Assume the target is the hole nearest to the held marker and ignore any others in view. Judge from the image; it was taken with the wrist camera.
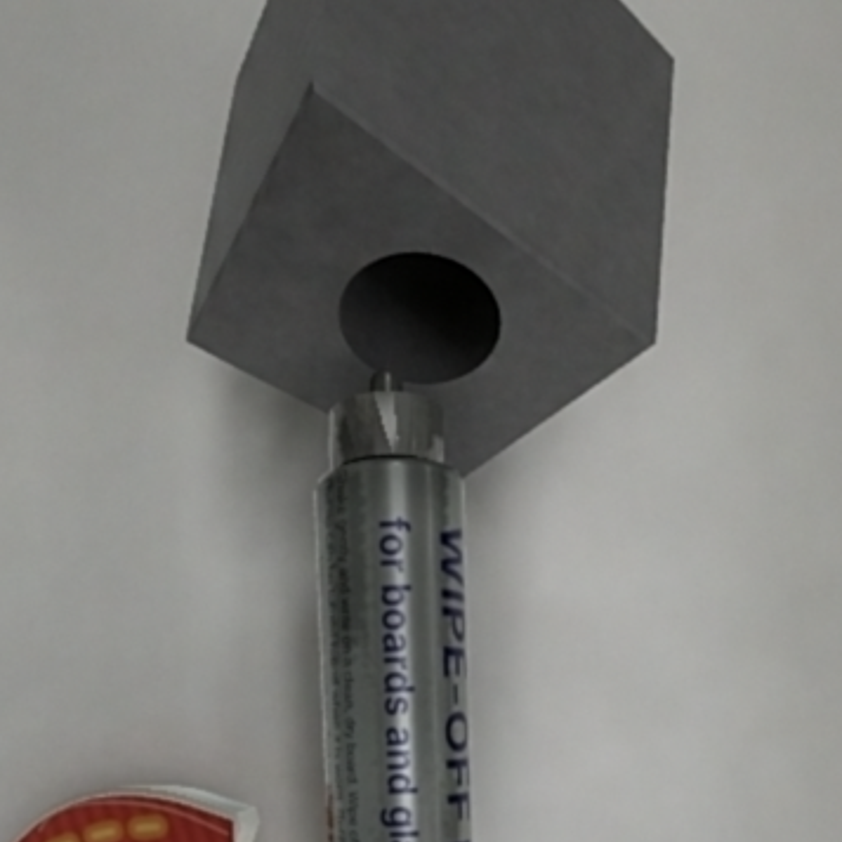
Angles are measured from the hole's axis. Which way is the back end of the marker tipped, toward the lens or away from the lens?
Away from the lens
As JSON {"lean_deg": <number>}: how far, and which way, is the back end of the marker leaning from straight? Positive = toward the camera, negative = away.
{"lean_deg": -13}
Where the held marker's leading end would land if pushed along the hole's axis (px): (388, 346)
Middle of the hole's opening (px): (419, 325)
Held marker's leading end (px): (385, 368)
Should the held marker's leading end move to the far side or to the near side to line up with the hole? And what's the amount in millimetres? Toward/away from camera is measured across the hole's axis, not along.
Near side, 3.9 mm
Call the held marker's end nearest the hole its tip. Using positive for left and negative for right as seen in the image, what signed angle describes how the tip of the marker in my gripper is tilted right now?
10°
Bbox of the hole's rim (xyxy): [338, 252, 501, 384]
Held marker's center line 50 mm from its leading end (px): (398, 774)
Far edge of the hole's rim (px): (409, 383)
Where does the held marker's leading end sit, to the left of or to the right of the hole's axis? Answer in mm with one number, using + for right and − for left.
-3.3
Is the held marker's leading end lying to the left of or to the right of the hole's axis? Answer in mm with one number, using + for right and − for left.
-3.3
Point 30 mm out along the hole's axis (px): (388, 560)
